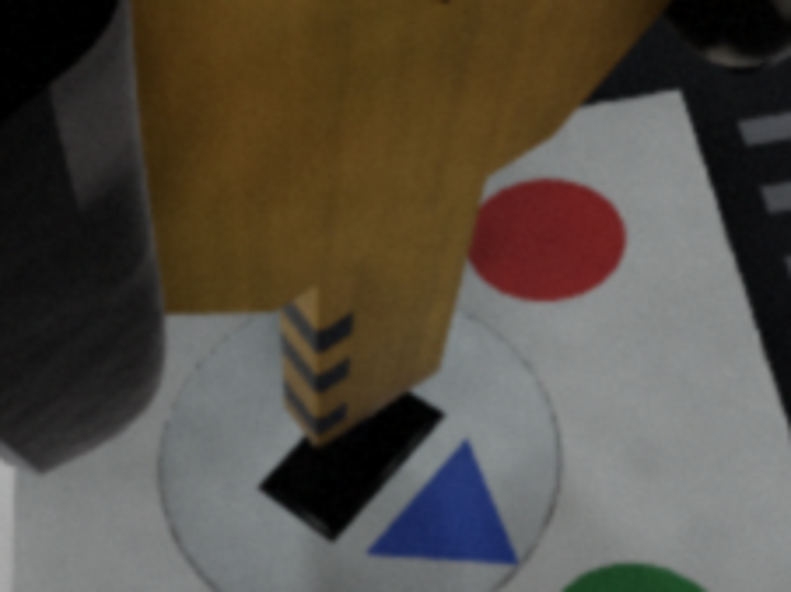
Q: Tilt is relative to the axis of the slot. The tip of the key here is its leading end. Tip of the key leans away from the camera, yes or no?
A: Yes
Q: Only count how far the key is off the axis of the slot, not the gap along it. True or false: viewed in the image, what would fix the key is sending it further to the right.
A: False
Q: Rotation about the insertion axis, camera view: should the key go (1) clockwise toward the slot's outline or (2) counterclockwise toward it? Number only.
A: 2
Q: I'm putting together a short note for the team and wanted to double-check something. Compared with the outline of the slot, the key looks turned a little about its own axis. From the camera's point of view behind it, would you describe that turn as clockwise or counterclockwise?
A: Clockwise
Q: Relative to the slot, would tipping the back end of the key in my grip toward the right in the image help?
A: No
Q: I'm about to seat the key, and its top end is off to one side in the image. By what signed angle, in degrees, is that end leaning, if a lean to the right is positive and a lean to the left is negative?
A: 3°
